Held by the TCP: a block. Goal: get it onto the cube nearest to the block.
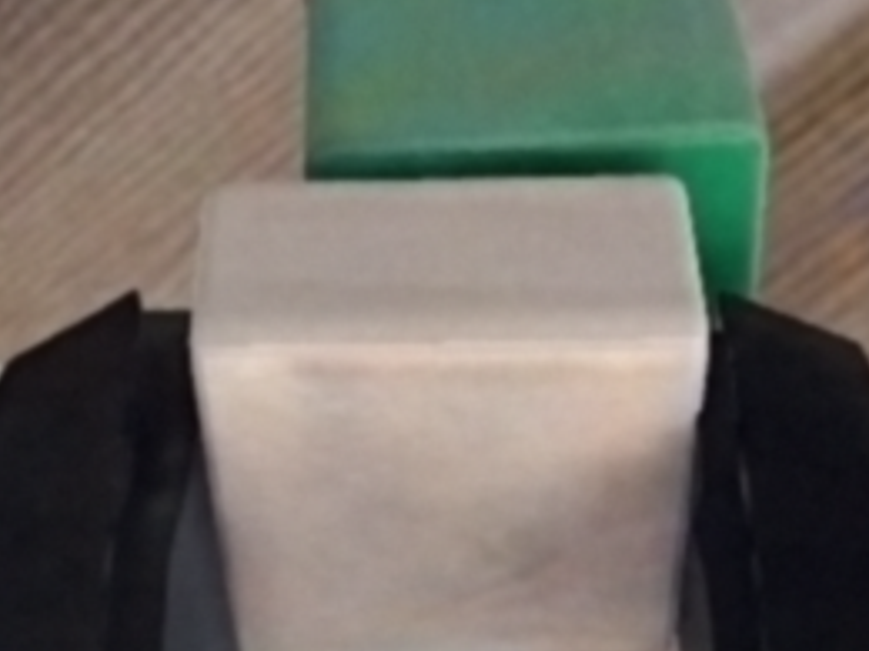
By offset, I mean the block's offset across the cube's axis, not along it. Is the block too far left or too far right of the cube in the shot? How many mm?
Left, 6.3 mm

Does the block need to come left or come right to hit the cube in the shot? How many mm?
Right, 6.3 mm

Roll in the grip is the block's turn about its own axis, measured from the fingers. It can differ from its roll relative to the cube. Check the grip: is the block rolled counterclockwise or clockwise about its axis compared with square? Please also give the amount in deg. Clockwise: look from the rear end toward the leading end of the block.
Clockwise, 1 deg

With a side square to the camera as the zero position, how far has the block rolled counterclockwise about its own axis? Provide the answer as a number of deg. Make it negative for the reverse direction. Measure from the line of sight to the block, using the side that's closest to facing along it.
0

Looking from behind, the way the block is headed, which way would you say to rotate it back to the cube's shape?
Counterclockwise.

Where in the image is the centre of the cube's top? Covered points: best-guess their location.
[539, 313]

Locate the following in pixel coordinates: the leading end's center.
[446, 343]

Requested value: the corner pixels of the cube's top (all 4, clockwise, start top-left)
[297, 156], [774, 129], [747, 448], [341, 468]

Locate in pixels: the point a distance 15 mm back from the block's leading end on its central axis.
[449, 517]

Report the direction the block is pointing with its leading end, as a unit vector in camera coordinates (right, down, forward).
[0.01, -0.71, 0.71]

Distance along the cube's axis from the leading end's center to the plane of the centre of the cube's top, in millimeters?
2.9 mm

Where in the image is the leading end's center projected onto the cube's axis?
[541, 344]
